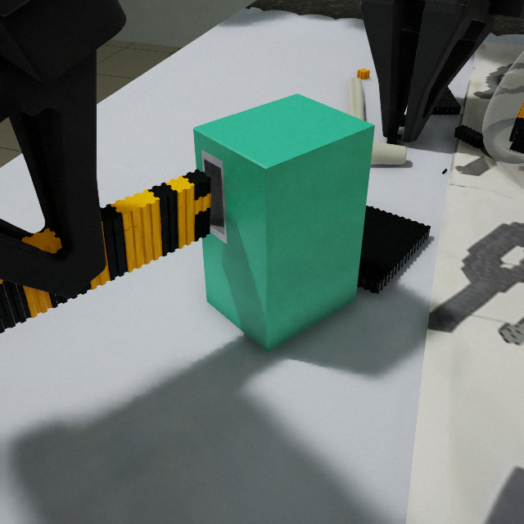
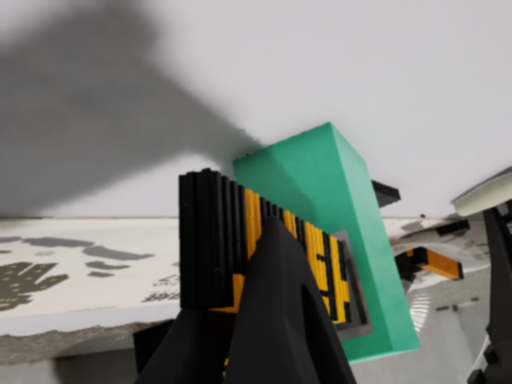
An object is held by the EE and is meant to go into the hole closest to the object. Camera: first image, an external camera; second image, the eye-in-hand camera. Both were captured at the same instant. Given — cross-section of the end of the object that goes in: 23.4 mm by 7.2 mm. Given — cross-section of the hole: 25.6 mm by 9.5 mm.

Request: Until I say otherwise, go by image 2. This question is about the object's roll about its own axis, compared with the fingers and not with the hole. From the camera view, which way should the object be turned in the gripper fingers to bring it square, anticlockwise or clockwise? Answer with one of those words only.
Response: anticlockwise
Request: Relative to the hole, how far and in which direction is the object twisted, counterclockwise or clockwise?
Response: It's twisted 9° clockwise.
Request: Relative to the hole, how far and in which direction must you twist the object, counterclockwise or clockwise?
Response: Twist it 9° counterclockwise.
